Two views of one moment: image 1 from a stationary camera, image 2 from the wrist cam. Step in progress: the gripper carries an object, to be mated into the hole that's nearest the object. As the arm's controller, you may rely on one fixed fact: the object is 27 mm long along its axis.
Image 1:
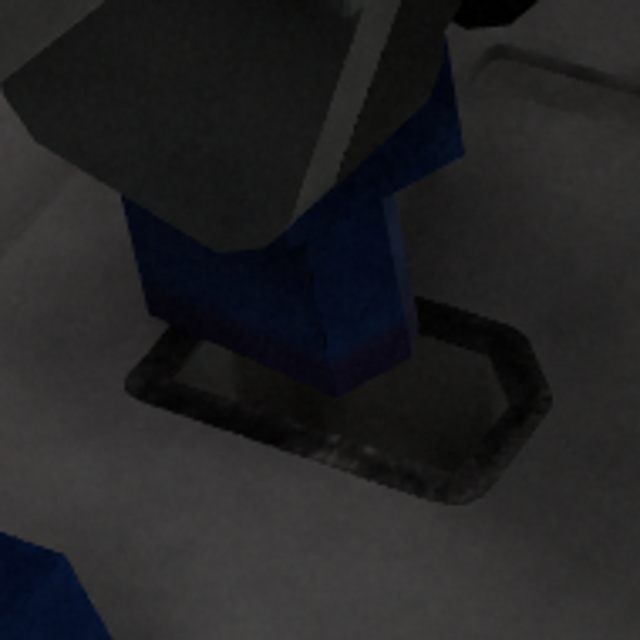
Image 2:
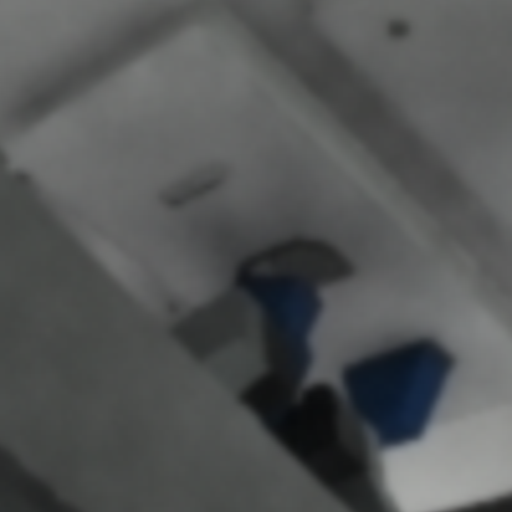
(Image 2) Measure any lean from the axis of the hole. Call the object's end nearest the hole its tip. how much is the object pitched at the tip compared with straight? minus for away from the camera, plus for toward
+2.0°

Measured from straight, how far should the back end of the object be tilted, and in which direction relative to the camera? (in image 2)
2.0°, toward the camera

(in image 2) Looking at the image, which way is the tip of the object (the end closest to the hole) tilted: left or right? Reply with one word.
right

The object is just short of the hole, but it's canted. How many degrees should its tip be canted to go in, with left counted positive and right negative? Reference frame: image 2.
+14.2°

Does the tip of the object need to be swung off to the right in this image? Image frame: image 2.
No.

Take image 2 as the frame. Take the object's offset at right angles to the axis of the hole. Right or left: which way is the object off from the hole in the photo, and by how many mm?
Left, 2 mm

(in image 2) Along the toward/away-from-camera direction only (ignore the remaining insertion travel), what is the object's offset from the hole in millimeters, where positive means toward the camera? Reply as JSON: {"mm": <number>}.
{"mm": -3}

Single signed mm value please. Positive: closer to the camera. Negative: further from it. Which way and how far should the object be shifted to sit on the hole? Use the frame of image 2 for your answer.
3
